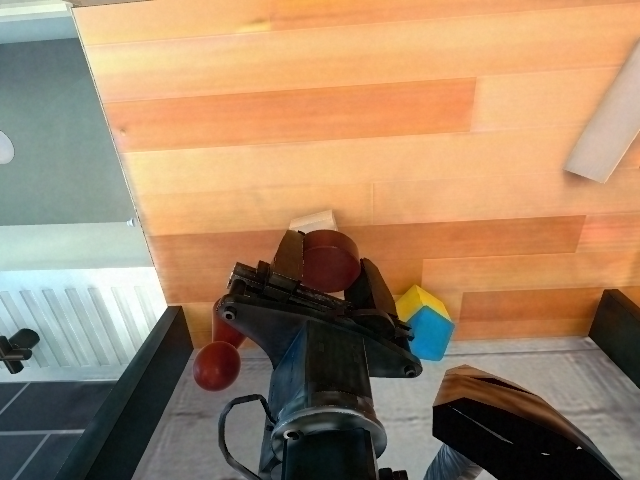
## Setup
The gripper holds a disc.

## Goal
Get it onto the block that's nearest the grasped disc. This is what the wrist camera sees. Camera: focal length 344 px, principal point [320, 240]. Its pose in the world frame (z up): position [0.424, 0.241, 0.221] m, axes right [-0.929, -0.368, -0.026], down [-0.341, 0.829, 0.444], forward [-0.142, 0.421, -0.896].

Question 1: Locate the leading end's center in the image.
[326, 253]

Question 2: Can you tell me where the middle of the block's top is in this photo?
[316, 242]

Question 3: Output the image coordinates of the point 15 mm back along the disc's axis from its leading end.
[324, 271]

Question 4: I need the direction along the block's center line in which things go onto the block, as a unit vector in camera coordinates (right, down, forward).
[0.03, -0.44, 0.90]

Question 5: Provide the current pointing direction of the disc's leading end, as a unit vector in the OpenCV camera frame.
[0.07, -0.67, 0.74]

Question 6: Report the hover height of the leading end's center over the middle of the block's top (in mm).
18.4 mm

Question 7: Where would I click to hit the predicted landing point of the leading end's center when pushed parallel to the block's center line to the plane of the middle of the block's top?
[326, 240]

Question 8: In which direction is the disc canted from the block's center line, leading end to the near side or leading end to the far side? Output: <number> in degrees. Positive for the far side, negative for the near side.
-16

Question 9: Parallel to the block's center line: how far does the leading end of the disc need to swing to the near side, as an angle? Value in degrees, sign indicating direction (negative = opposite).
-16

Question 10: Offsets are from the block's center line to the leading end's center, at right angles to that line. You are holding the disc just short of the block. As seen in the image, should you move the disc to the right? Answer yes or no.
No

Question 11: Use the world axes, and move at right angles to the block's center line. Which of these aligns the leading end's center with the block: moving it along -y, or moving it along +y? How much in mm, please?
+y, 4.2 mm

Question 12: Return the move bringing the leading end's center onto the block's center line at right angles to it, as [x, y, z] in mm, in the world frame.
[5.4, 4.2, 0.0]

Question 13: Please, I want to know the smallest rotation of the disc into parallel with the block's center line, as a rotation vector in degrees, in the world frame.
[15, 3, 0]

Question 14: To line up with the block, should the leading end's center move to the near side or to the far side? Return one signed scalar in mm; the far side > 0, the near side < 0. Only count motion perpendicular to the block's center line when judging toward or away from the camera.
2.2

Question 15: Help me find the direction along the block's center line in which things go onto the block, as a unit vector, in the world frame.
[0.00, 0.00, -1.00]
